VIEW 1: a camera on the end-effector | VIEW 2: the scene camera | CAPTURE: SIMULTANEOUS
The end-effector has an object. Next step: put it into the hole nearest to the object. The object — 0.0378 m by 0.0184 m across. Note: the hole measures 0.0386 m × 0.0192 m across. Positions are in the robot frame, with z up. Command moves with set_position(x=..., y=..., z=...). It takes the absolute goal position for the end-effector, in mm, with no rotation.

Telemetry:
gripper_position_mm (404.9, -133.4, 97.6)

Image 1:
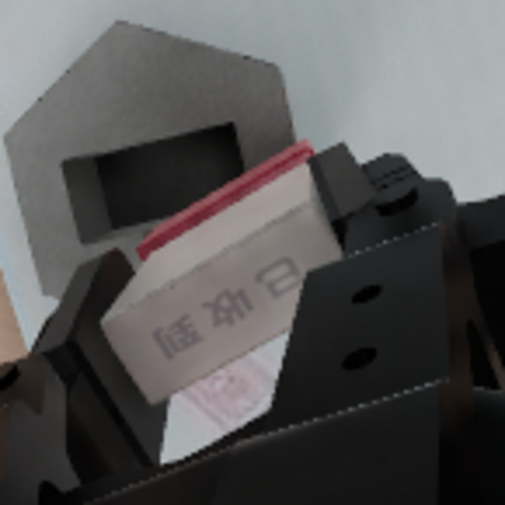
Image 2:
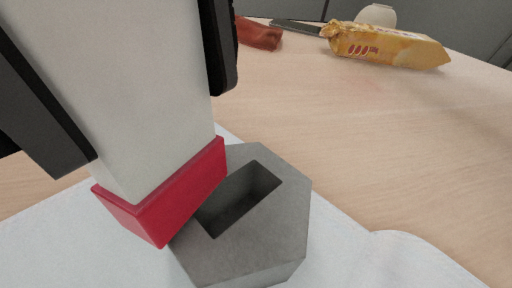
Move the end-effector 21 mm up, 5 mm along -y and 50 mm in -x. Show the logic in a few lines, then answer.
Now at (404.9, -133.4, 97.6)
Move by (-50.0, -5.0, 21.0)
x: 404.9 - 50.0 = 354.9
y: -133.4 - 5.0 = -138.4
z: 97.6 + 21.0 = 118.6
Answer: set_position(x=354.9, y=-138.4, z=118.6)

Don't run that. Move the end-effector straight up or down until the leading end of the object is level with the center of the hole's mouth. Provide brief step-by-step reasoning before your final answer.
Now at (404.9, -133.4, 97.6)
Move by (0.0, 0.0, -1.2)
x: 404.9 + 0.0 = 404.9
y: -133.4 + 0.0 = -133.4
z: 97.6 - 1.2 = 96.4
Answer: set_position(x=404.9, y=-133.4, z=96.4)
